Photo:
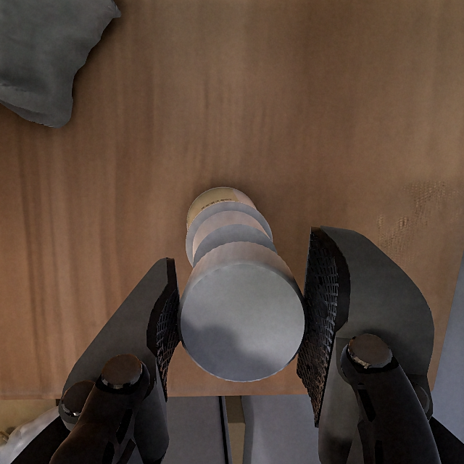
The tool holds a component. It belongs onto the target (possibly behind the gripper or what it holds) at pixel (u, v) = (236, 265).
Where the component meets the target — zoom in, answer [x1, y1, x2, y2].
[150, 190, 330, 370]
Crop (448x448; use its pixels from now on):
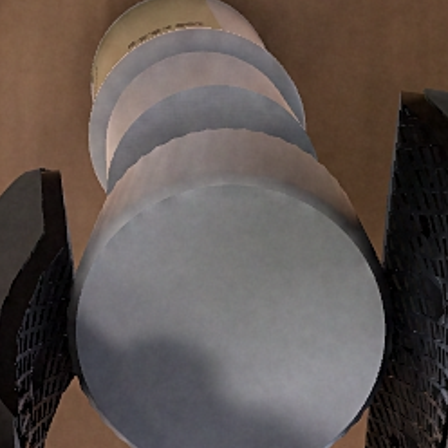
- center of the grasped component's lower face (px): [227, 261]
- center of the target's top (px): [214, 189]
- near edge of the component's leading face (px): [190, 132]
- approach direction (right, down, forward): [-0.10, -0.27, 0.96]
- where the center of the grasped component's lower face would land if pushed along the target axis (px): [213, 214]
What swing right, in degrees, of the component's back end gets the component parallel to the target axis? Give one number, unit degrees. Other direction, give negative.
+4.5
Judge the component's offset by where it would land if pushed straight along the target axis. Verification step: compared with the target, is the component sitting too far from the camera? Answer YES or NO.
YES
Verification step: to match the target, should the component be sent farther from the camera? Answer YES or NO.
NO
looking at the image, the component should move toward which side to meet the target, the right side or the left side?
the right side
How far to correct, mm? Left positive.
-1.2 mm
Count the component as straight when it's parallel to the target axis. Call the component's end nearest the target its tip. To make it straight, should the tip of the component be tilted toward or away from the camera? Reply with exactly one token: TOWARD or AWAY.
TOWARD
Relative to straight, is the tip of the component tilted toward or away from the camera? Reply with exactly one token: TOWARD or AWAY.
AWAY
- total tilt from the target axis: 8.2°
